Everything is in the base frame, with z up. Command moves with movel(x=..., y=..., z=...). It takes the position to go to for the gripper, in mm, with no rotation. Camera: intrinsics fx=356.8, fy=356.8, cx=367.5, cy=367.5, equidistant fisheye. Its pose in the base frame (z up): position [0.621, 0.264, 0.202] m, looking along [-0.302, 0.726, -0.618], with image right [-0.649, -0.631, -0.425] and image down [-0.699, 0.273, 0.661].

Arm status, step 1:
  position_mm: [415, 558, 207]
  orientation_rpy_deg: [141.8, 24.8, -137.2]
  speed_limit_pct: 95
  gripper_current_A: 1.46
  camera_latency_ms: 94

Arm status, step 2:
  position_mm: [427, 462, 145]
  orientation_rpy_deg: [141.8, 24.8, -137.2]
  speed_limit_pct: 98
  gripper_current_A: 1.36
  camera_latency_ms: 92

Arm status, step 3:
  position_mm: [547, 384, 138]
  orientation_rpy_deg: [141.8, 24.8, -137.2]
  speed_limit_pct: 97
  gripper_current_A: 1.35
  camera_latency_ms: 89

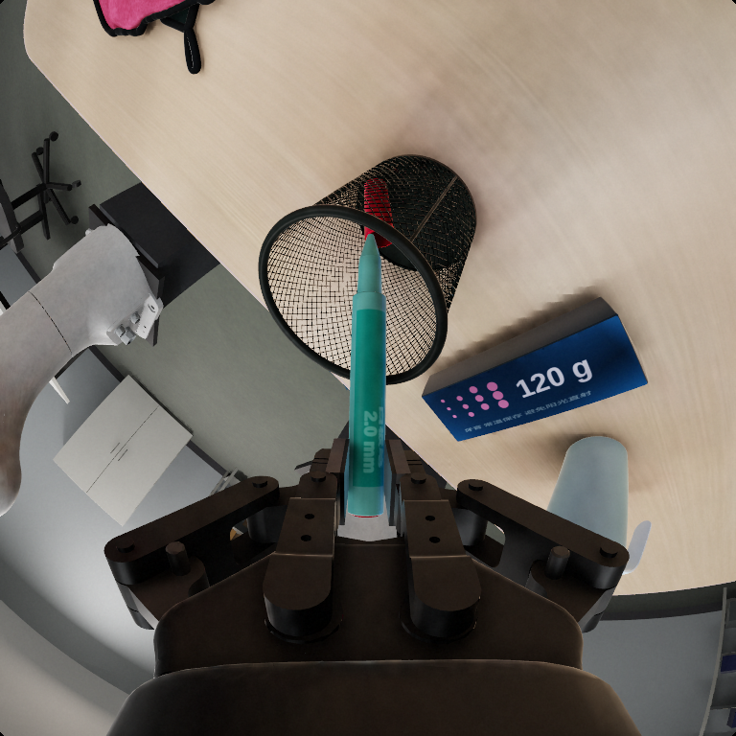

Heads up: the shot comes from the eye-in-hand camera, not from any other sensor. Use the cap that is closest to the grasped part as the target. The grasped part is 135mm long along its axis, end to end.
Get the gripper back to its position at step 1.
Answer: movel(x=415, y=558, z=207)
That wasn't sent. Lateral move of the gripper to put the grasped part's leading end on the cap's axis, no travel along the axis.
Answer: movel(x=539, y=388, z=132)
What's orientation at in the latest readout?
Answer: [141.8, 24.8, -137.2]
